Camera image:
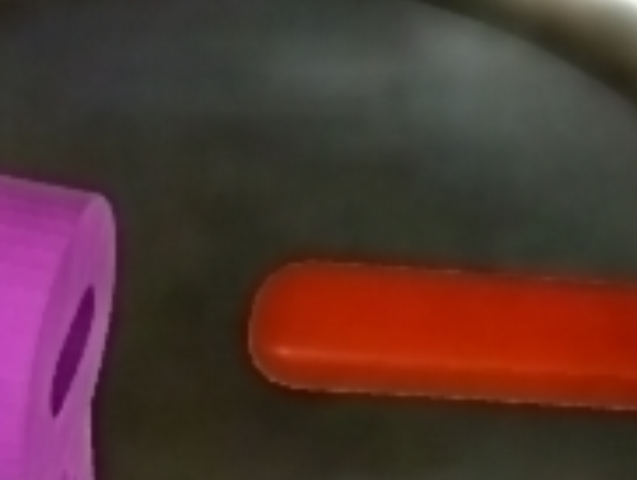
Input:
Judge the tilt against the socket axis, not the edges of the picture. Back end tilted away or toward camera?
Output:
toward
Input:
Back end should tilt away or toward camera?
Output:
away
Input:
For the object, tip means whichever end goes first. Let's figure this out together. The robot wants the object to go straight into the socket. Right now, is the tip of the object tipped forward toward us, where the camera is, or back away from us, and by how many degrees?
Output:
Back away from us, 6 degrees.
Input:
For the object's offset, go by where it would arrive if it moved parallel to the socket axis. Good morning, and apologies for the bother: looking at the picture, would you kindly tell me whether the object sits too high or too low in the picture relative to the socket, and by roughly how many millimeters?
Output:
Too high, by 8 mm
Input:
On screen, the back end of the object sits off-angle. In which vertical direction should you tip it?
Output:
Down
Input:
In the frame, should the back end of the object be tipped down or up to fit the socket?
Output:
down
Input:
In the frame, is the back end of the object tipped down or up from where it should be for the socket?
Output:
up
